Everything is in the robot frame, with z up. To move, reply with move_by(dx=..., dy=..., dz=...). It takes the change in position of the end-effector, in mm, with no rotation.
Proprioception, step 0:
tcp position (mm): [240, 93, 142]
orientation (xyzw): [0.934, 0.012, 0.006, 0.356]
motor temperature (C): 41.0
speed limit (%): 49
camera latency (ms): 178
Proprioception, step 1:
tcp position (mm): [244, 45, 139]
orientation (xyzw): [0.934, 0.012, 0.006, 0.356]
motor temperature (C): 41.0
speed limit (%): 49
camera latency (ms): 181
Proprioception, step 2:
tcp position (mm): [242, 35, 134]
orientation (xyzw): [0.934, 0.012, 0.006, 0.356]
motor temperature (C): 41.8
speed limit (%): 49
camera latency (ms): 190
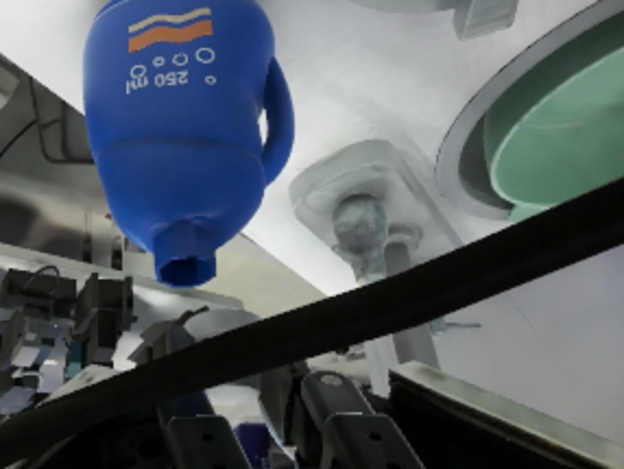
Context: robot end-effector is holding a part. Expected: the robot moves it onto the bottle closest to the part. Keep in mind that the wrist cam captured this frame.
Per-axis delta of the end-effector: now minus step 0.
[2, -58, -8]
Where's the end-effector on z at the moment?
134
